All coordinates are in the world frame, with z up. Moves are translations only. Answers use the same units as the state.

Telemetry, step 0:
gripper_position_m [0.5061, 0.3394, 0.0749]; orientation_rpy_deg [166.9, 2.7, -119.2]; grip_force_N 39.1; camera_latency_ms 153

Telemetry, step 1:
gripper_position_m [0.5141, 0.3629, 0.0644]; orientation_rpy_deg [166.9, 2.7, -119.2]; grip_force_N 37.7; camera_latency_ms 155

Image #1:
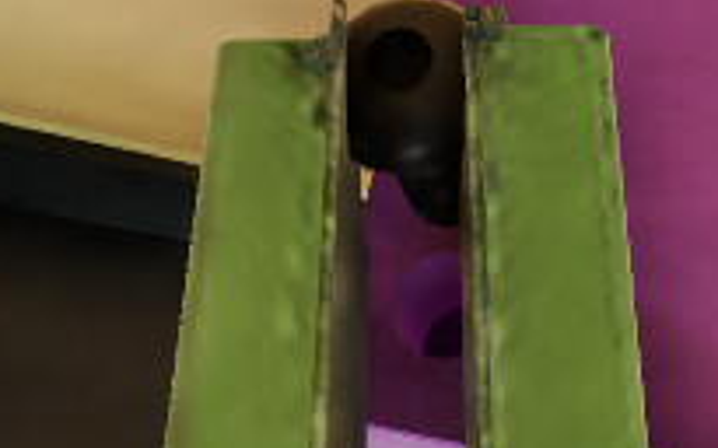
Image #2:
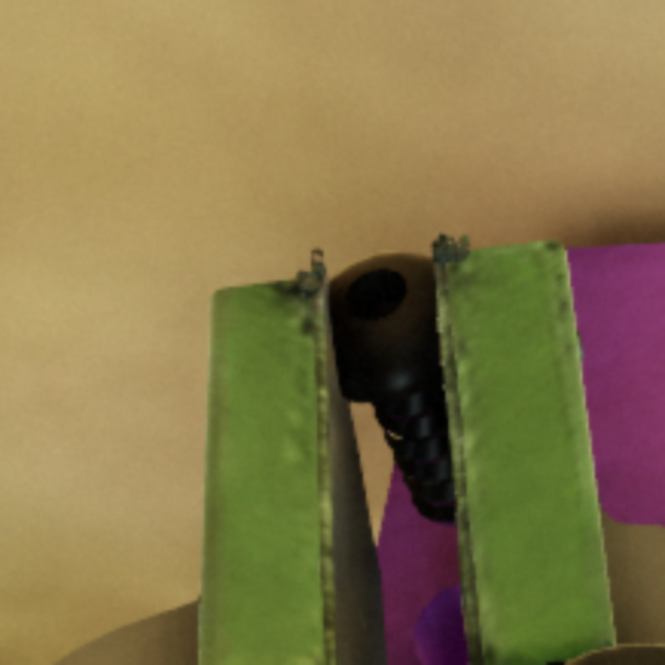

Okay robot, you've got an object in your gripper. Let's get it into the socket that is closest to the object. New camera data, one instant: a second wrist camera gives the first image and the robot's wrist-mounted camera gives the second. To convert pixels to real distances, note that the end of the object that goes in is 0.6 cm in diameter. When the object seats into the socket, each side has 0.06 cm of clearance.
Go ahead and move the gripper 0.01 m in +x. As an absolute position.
[0.5241, 0.3629, 0.0644]

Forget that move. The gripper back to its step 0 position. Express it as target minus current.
[-0.0080, -0.0235, 0.0105]
